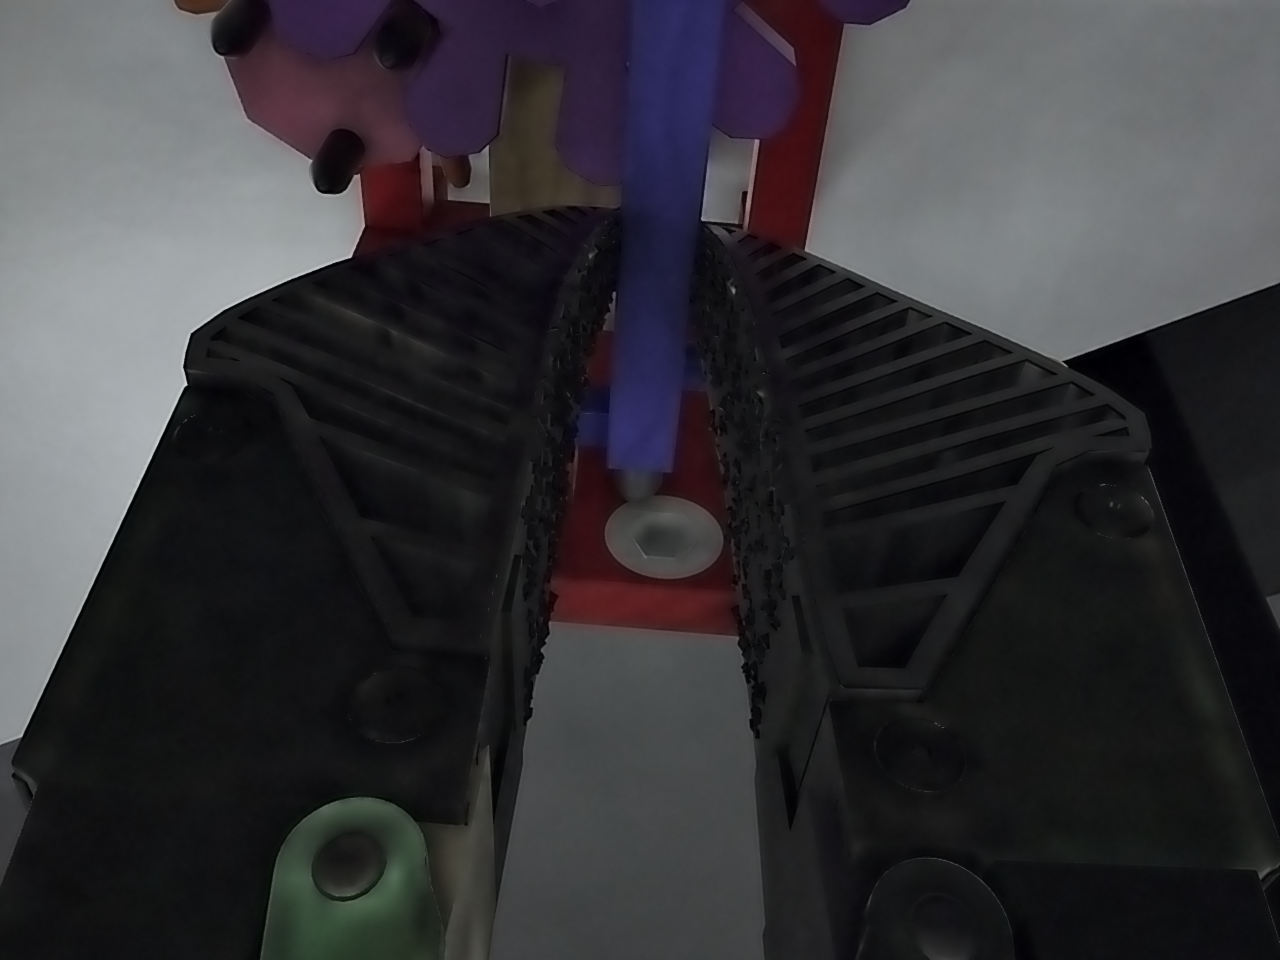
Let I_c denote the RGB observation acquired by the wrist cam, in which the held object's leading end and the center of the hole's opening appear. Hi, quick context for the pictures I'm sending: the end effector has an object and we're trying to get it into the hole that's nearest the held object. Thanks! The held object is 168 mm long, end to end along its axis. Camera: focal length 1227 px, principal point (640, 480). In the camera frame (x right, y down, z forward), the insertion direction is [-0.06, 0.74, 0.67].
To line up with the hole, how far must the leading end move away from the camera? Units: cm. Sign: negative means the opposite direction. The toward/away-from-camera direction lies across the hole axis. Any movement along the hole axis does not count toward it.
-0.43
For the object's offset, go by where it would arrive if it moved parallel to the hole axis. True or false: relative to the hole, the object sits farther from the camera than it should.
True
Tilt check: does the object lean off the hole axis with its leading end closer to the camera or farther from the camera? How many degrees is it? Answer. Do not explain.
farther, 5 degrees
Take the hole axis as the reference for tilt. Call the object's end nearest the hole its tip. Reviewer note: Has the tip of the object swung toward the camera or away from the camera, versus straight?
The tip has swung 5° away from the camera.
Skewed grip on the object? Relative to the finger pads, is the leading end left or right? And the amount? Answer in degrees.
0 degrees
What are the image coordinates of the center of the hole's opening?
(663, 537)
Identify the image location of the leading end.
(636, 492)
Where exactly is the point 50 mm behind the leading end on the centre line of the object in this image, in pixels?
(665, 147)
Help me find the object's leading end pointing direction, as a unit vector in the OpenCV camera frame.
[-0.06, 0.68, 0.73]
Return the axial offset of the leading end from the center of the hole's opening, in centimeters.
0.33 cm
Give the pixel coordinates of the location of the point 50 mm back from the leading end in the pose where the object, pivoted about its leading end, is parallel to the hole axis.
(668, 123)
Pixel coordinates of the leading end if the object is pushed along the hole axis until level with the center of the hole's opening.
(635, 511)
